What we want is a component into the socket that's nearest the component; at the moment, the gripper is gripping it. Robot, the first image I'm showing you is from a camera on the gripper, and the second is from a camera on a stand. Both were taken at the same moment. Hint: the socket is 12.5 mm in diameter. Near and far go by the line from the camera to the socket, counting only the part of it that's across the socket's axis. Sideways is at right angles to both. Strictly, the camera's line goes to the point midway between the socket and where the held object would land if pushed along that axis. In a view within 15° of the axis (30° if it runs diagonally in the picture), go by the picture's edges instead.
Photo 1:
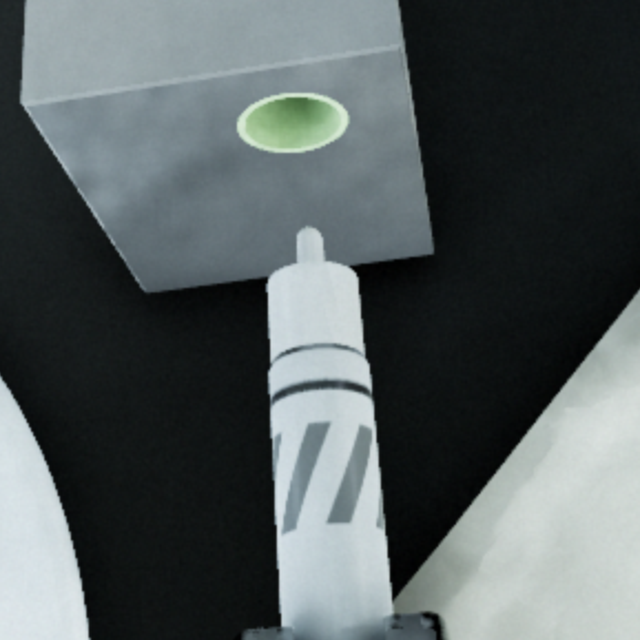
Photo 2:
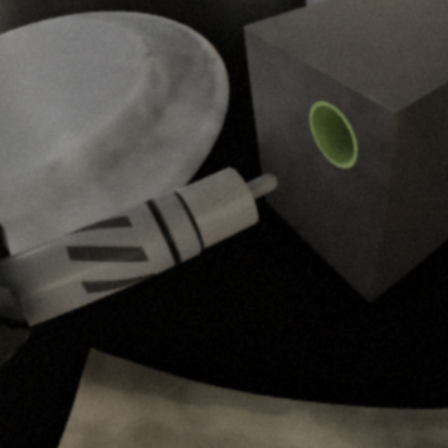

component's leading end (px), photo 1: (308, 228)
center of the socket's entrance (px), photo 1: (292, 123)
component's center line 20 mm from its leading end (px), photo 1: (319, 380)
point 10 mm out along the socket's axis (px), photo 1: (298, 191)
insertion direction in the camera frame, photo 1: [-0.07, -0.85, 0.52]
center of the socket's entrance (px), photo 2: (332, 135)
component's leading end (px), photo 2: (276, 179)
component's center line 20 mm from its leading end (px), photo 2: (177, 225)
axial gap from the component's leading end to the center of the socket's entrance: 13.9 mm
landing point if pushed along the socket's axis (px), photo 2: (334, 148)
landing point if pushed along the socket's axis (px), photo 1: (300, 134)

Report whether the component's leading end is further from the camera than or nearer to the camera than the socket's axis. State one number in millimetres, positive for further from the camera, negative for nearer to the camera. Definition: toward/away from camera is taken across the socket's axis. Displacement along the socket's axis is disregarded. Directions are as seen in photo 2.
1.7

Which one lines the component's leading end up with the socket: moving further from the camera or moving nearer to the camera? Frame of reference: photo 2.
nearer
